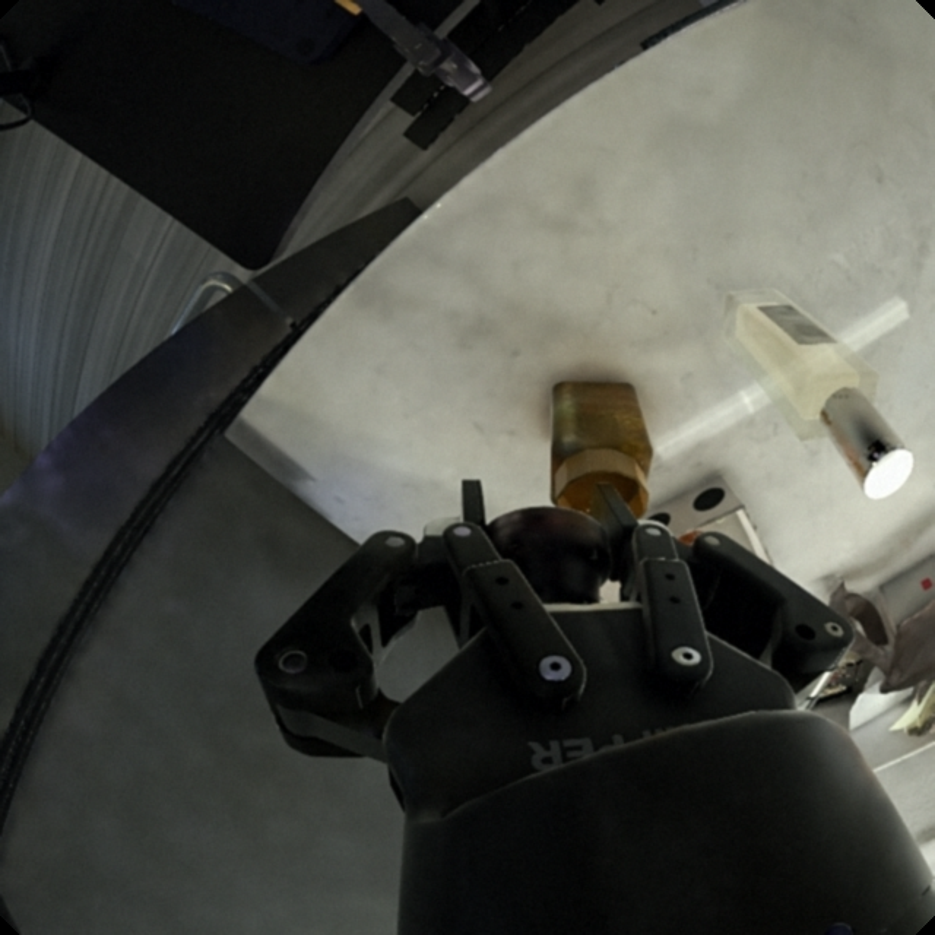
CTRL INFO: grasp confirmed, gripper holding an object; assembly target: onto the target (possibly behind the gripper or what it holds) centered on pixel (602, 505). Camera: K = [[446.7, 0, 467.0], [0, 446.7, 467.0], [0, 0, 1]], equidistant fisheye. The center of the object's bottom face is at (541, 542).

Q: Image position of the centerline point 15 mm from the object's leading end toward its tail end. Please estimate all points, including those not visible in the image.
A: (543, 579)
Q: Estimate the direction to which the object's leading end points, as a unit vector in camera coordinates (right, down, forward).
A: [0.07, -0.69, 0.72]
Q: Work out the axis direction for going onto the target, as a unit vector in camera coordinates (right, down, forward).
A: [0.13, -0.65, 0.75]
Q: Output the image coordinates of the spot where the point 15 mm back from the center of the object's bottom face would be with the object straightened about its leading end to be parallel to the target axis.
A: (540, 577)
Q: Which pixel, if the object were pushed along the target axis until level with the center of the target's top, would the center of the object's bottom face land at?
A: (542, 491)
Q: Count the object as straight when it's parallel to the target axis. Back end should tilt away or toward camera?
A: toward
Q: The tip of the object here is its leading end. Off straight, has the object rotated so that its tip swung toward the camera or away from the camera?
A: Toward the camera
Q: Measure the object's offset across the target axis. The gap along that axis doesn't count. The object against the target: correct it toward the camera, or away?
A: away
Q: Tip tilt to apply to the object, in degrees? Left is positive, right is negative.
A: -3°
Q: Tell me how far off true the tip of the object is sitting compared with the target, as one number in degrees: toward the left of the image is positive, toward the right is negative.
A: 3°
